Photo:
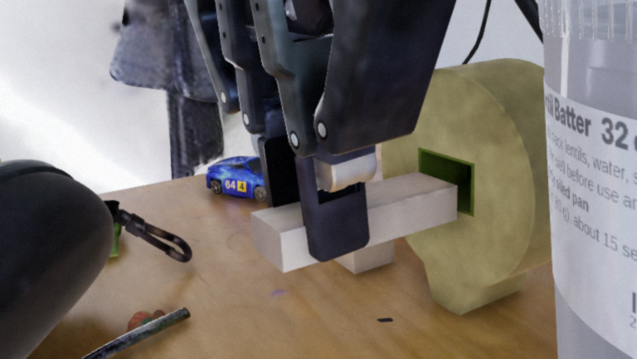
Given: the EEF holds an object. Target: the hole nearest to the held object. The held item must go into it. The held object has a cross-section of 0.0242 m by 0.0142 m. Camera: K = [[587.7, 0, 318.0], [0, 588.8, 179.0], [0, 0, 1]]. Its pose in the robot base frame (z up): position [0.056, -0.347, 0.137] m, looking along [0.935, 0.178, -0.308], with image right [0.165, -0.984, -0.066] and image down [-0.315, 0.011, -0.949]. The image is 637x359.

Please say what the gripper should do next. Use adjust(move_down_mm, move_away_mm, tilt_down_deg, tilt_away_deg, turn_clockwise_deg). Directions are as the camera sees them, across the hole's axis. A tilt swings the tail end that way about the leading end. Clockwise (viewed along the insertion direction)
adjust(-4.6, -3.8, 1, 0, 0)
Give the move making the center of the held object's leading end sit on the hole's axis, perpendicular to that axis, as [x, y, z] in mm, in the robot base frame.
[-1.2, -1.0, 5.7]
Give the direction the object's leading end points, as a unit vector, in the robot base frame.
[0.64, -0.77, -0.01]
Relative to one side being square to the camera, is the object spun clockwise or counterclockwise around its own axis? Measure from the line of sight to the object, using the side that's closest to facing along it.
Clockwise
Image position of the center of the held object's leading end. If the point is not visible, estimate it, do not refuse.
(436,194)
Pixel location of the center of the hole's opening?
(444,180)
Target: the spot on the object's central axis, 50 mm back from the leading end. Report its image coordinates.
(330,224)
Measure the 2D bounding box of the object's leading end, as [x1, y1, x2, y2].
[417, 171, 457, 220]
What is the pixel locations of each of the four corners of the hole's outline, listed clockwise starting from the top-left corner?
(421,150), (471,165), (470,212), (421,193)
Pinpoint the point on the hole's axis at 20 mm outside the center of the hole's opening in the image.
(405,191)
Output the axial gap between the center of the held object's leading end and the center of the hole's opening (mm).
3.0 mm
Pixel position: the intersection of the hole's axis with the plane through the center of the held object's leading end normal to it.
(439,182)
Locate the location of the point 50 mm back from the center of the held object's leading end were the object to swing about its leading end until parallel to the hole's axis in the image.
(330,225)
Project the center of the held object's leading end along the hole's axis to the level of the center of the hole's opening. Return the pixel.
(442,193)
